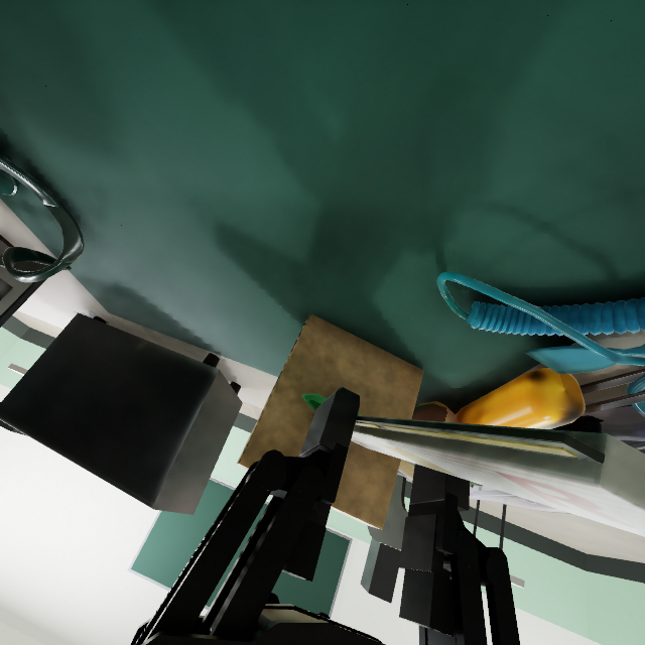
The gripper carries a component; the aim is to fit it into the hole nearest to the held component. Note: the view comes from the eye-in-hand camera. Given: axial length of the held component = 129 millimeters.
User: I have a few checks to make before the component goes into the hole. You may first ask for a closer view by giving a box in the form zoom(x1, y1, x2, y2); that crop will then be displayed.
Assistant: zoom(250, 290, 480, 520)
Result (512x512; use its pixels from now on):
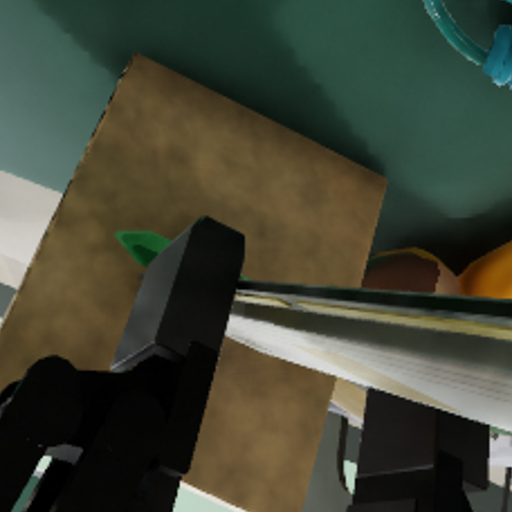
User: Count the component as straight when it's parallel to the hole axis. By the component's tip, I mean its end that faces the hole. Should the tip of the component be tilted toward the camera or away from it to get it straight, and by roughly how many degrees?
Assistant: Toward the camera, 6°
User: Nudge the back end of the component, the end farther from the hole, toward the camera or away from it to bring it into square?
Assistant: Away from it
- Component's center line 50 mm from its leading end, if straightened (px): [308, 266]
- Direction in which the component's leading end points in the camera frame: [-0.23, 0.23, 0.94]
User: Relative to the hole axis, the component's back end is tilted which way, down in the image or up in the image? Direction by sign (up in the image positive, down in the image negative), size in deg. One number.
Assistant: -8
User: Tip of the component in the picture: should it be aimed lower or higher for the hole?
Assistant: lower
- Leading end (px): [203, 307]
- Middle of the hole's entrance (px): [188, 268]
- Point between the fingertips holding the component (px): [316, 296]
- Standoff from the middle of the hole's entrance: 2.5 mm
